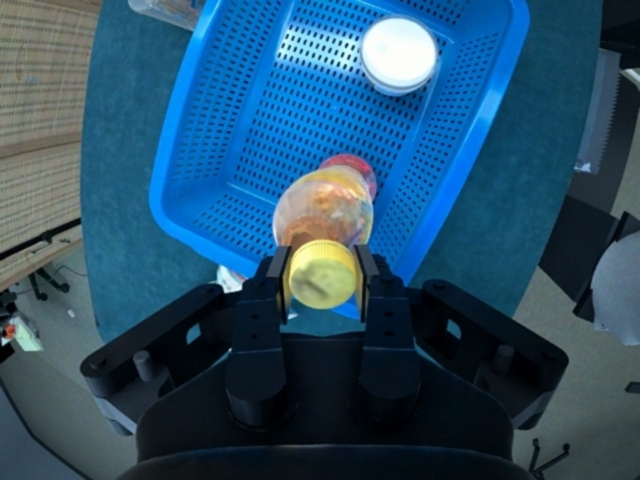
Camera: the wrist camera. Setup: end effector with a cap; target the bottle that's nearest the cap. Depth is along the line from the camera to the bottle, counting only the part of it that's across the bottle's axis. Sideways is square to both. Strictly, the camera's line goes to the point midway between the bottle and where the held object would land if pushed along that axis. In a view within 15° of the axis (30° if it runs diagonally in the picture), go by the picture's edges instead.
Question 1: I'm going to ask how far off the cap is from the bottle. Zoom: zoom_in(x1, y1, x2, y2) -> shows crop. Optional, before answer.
zoom_in(260, 170, 440, 350)
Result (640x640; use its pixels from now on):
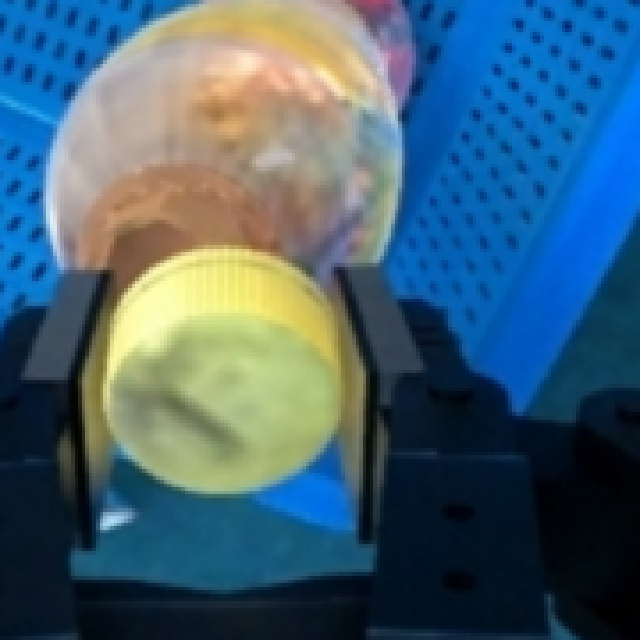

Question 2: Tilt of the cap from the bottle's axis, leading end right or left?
Left

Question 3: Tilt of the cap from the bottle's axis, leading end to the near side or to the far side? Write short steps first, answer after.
Leading end at (224, 345)
10 mm back along its center line: (225, 391)
If it were straight, that would be at (212, 378)
The difference has a component of 7.4 px to the far side
At about 7.07 px/mm, that's 7.4 / 7.07 = 1.0 mm
Its tail end leans asin(1.0 / 10) = 6° that way, so its leading end points to the near side
So: Near side
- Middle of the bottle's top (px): (161, 293)
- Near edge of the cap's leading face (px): (270, 253)
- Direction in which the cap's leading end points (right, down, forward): [-0.01, -0.50, 0.86]
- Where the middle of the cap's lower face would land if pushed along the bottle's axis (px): (237, 309)
